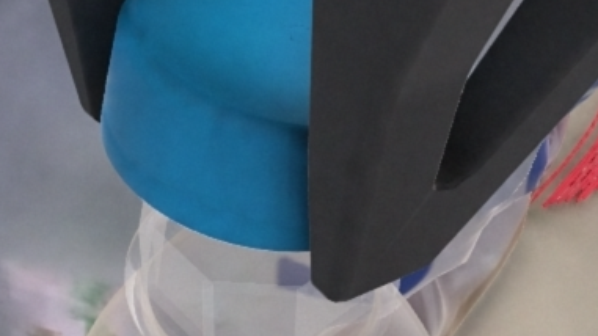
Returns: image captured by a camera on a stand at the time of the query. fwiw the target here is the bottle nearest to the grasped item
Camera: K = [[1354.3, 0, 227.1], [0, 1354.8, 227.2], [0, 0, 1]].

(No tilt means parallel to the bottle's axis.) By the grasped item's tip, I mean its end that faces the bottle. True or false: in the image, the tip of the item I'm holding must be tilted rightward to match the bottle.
True
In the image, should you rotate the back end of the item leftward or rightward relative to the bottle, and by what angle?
Leftward, 10°
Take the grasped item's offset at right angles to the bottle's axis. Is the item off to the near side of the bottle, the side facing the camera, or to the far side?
far
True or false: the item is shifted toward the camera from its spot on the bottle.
False
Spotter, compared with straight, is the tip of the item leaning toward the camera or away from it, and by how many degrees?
Toward the camera, 9°
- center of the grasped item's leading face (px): (257, 145)
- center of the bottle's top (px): (263, 199)
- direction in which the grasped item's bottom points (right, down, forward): [-0.18, 0.74, 0.65]
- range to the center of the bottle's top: 14.3 cm
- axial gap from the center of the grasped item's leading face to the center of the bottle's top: 6.4 mm
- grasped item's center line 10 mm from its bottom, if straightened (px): (259, 75)
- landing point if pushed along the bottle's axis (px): (256, 186)
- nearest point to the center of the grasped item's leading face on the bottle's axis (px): (264, 158)
